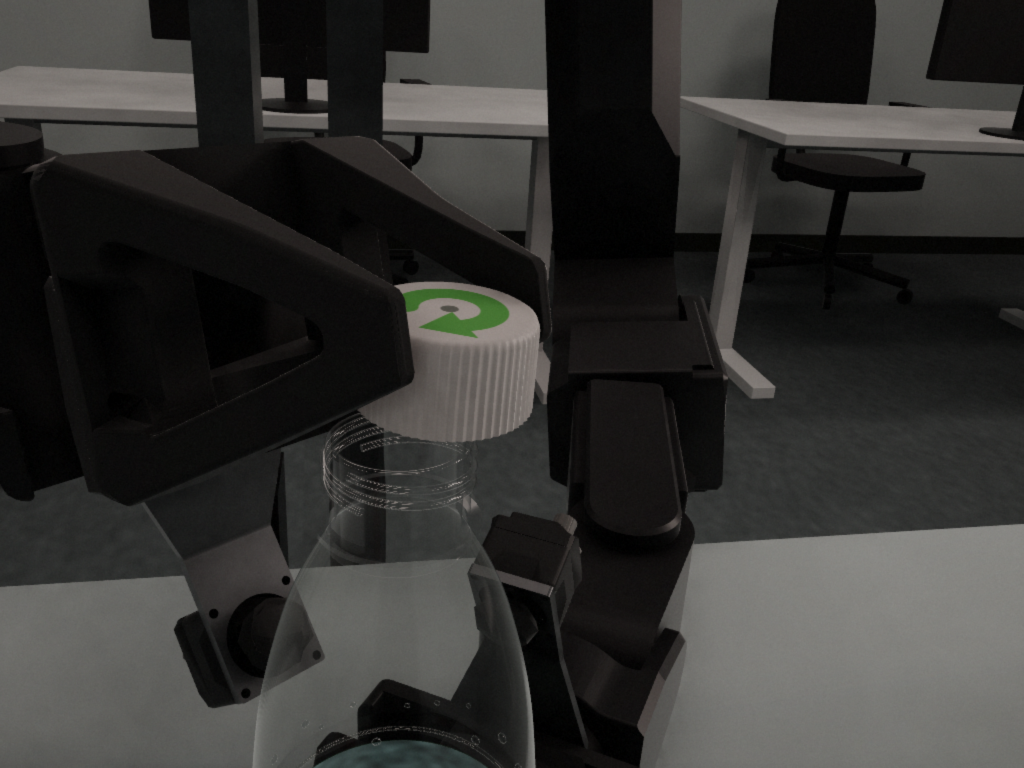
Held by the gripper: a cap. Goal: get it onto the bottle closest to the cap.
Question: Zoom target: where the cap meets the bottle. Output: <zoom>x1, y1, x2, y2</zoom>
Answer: <zoom>240, 120, 710, 590</zoom>
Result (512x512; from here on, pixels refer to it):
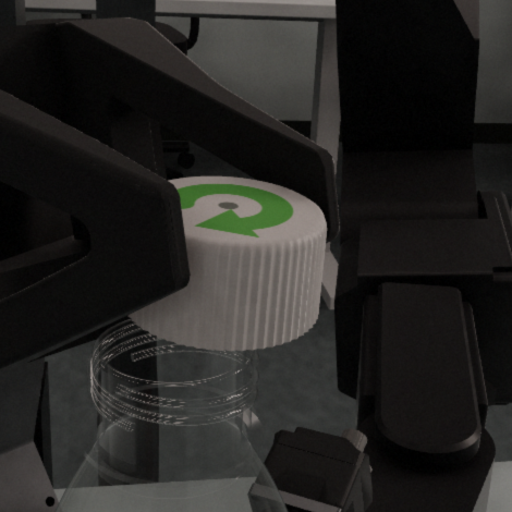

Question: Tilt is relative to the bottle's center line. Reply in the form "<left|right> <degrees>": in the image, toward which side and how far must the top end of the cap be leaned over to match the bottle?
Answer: left 2

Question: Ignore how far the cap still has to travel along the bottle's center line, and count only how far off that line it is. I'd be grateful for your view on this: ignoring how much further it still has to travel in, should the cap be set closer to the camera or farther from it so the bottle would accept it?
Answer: farther

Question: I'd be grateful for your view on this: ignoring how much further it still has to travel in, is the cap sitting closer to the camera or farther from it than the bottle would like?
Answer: closer
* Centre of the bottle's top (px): (174, 346)
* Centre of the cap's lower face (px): (221, 304)
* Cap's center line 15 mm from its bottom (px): (227, 217)
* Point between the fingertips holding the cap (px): (260, 216)
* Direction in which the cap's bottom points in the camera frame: [-0.09, 0.90, 0.42]
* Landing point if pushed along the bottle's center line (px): (219, 359)
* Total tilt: 2°
